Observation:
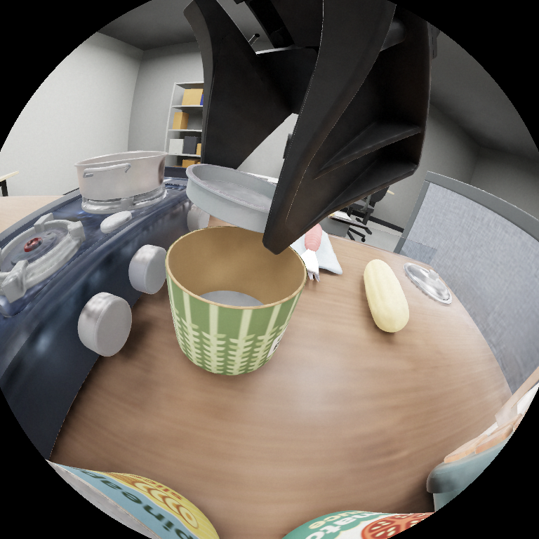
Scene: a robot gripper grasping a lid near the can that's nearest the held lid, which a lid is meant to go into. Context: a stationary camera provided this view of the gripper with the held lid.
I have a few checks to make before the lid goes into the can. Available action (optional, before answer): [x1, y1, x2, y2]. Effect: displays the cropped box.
[120, 110, 400, 390]
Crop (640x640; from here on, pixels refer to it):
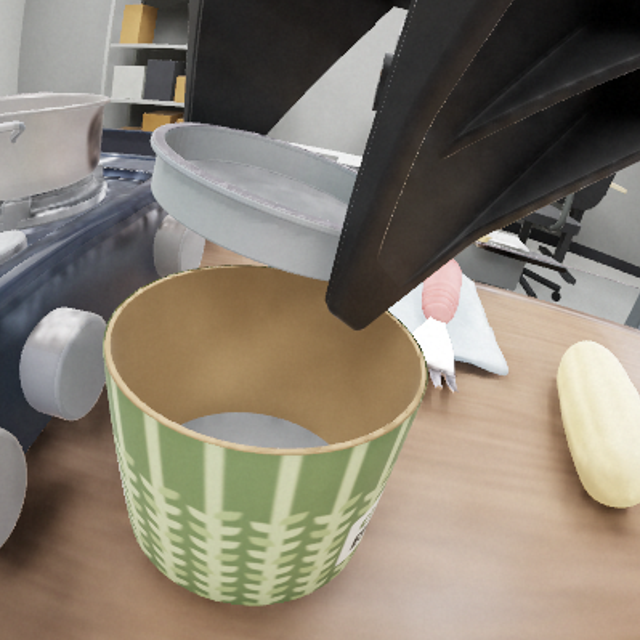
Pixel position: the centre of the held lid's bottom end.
(280, 214)
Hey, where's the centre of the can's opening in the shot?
(269, 333)
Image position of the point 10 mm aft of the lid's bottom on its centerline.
(296, 174)
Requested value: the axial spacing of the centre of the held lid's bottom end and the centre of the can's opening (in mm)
16.2 mm
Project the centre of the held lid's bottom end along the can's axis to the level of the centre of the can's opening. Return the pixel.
(270, 279)
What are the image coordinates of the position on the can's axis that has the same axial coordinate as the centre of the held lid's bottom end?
(281, 255)
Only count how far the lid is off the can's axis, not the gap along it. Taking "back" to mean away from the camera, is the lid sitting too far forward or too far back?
too far back
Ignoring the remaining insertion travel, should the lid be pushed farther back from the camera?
No.
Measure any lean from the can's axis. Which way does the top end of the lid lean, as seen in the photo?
Right
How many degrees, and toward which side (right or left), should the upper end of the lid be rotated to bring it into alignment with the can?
11° to the left
